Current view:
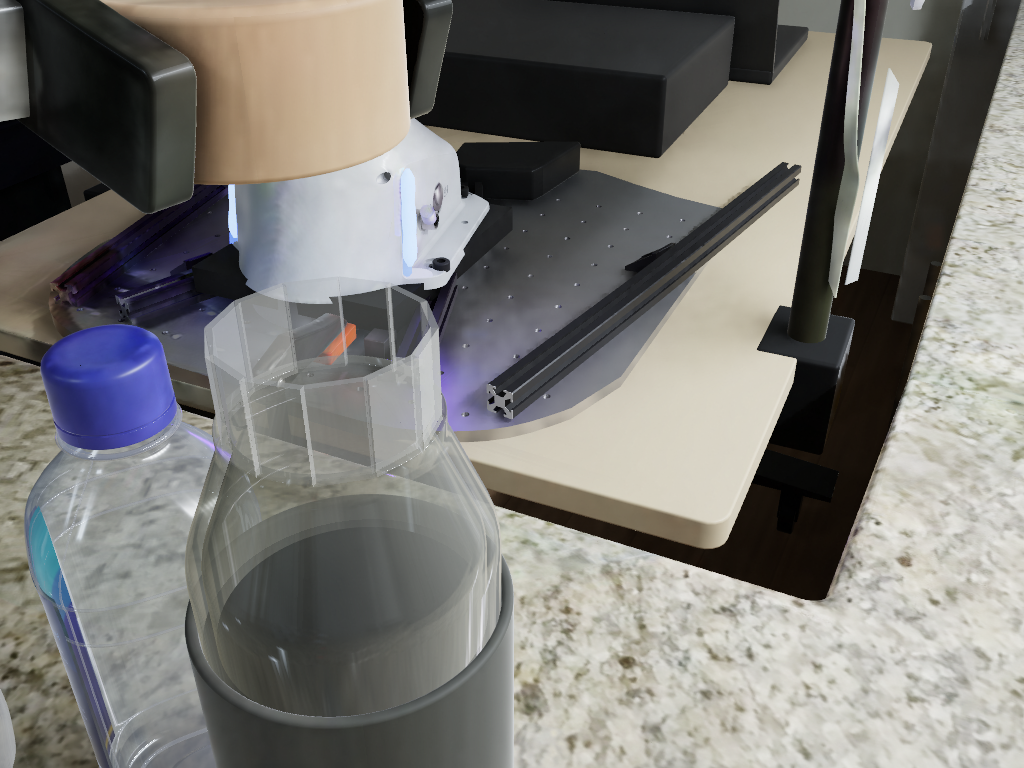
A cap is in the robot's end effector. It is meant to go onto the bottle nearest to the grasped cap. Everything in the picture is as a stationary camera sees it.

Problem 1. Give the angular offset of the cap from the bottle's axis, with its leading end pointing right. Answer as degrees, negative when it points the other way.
0
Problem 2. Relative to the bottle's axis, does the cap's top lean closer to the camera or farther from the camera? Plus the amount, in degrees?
1° farther
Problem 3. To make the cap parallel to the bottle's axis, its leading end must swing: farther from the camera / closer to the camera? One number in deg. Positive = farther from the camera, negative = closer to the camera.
1
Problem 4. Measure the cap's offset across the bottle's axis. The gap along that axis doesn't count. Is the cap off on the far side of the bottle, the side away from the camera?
Yes
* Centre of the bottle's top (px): (321, 326)
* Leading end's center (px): (262, 134)
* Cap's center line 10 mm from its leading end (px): (252, 69)
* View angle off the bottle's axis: 62°
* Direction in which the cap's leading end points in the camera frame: [0.01, 0.85, 0.52]
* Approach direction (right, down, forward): [0.00, 0.85, 0.53]
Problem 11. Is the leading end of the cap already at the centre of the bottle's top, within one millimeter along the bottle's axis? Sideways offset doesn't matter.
No
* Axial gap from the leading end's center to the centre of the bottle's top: 33.9 mm
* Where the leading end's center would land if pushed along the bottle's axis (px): (288, 324)
